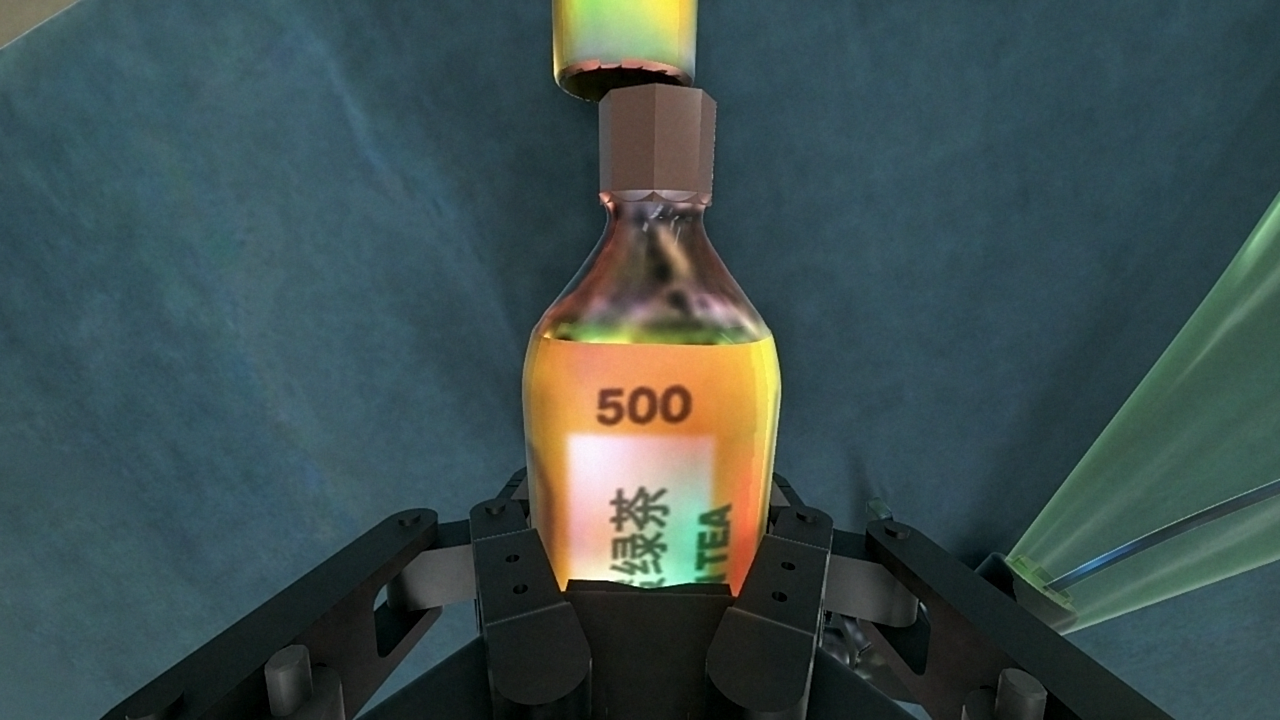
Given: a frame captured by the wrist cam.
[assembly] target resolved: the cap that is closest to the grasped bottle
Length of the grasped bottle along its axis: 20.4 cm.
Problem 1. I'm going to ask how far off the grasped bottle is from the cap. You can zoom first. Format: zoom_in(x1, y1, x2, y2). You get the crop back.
zoom_in(440, 0, 930, 490)
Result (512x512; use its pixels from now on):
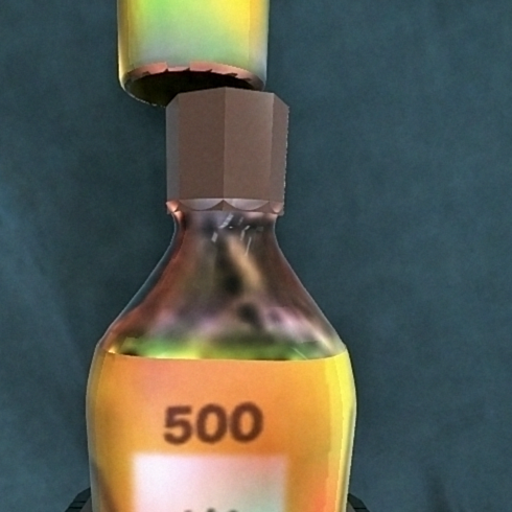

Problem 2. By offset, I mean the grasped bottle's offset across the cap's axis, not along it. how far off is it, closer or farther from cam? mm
closer, 3 mm

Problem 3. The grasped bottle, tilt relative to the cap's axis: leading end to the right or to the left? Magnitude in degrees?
0°

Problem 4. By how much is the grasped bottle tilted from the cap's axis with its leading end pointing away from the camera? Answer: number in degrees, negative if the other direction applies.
0

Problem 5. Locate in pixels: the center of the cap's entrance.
(193, 92)

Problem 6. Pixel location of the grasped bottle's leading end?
(226, 107)

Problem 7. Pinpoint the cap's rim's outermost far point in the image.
(194, 109)

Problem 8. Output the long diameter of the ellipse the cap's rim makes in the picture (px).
126

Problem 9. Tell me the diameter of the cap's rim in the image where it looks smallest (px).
39

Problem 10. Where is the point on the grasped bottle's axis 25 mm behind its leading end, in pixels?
(224, 223)

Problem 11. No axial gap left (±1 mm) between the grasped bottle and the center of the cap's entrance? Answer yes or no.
No

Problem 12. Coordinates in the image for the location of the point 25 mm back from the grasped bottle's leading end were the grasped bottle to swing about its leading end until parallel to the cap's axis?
(224, 223)

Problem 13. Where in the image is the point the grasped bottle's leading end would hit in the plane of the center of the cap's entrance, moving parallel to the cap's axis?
(227, 89)

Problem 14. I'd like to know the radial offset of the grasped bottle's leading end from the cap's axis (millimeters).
8
